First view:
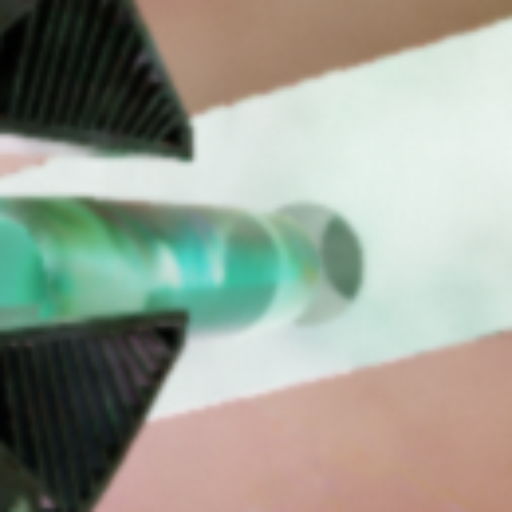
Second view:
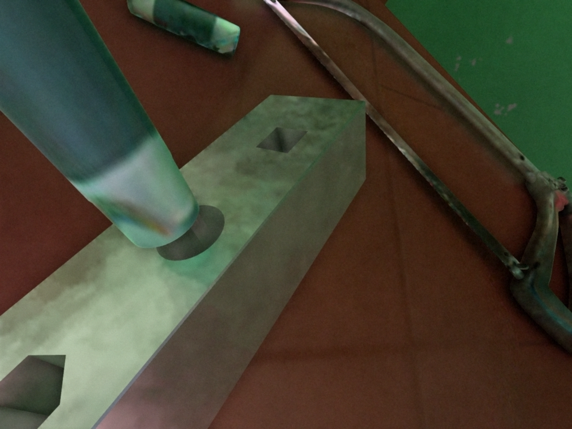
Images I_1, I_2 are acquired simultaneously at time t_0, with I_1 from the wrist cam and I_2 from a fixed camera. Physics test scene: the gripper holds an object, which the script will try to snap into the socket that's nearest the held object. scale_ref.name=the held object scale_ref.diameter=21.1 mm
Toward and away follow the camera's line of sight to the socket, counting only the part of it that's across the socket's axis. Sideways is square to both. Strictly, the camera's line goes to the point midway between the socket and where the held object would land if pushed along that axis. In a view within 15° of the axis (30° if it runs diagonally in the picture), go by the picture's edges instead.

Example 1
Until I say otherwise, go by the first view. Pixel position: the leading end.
(269, 270)
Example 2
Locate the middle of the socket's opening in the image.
(305, 264)
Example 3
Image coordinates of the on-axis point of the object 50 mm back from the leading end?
(144, 275)
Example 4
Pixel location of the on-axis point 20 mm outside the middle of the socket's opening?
(263, 271)
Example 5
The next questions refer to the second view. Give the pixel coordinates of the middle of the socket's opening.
(190, 230)
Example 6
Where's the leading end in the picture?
(167, 221)
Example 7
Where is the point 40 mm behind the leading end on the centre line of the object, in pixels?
(51, 71)
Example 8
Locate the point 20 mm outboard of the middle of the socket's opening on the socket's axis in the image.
(154, 180)
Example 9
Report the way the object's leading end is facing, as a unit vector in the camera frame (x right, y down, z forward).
[0.23, 0.70, 0.67]
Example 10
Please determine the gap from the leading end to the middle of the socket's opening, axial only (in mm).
7.8 mm
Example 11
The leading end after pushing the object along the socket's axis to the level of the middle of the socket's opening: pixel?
(180, 239)
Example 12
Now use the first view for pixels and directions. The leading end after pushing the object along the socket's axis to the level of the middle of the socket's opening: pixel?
(285, 267)
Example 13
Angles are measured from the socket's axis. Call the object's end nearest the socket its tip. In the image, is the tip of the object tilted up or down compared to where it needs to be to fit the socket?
down
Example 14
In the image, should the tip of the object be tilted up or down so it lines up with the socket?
up
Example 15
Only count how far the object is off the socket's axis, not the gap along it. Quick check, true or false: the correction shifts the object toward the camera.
True
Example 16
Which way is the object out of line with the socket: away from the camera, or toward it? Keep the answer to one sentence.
It is out of line away from the camera.
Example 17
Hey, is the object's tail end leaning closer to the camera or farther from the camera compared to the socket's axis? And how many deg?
Closer, 1 degree
